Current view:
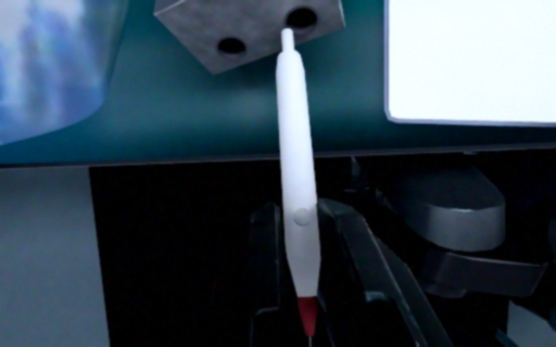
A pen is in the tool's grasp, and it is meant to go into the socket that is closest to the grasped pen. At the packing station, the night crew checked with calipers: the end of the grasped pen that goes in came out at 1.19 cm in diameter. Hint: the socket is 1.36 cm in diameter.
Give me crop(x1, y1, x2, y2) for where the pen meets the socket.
crop(210, 0, 350, 140)
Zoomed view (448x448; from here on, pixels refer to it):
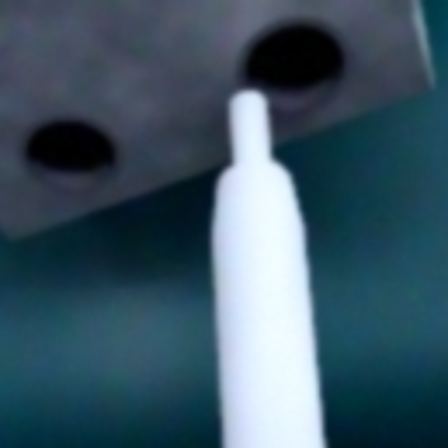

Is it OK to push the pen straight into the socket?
No. Move the pen 6.7 mm to the right and 2.0 mm nearer to the camera. Then guide it straight in.
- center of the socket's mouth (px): (294, 69)
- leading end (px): (248, 105)
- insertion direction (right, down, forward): [-0.04, -0.93, 0.37]
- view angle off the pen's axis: 44°
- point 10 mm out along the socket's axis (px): (299, 125)
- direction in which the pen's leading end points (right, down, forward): [-0.04, -0.94, 0.35]
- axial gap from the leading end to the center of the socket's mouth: 3.3 mm
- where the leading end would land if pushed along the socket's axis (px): (246, 88)
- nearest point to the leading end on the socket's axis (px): (296, 87)
